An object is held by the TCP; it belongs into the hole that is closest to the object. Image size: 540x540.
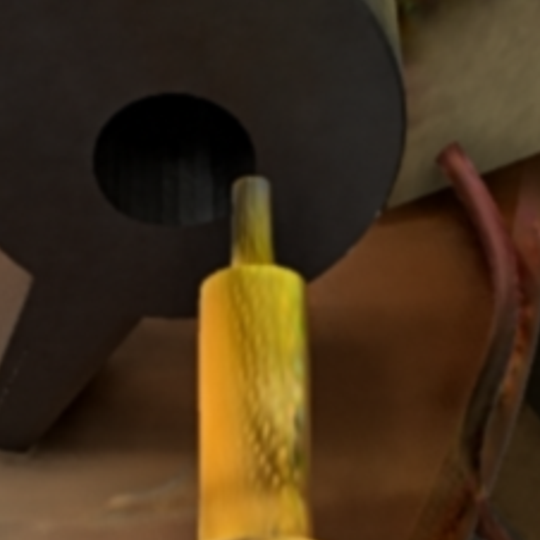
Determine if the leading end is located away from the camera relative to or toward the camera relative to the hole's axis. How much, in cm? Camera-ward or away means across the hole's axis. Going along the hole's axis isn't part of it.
Toward, 0.06 cm

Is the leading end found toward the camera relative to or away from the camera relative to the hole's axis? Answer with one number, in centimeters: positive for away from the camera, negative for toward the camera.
-0.06

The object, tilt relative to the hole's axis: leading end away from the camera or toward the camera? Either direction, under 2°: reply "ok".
Toward

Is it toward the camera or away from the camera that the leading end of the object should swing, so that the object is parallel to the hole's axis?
Away

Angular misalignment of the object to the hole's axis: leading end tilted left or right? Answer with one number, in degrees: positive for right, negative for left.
+1

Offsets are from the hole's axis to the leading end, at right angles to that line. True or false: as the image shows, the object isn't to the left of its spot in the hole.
True

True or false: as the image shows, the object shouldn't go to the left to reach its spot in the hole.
False
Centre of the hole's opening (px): [174, 168]
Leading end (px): [251, 187]
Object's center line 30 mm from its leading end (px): [256, 468]
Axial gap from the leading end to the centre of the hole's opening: 0.36 cm
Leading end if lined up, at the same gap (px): [175, 195]
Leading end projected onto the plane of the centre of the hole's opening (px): [250, 161]
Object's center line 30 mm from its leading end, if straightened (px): [265, 438]
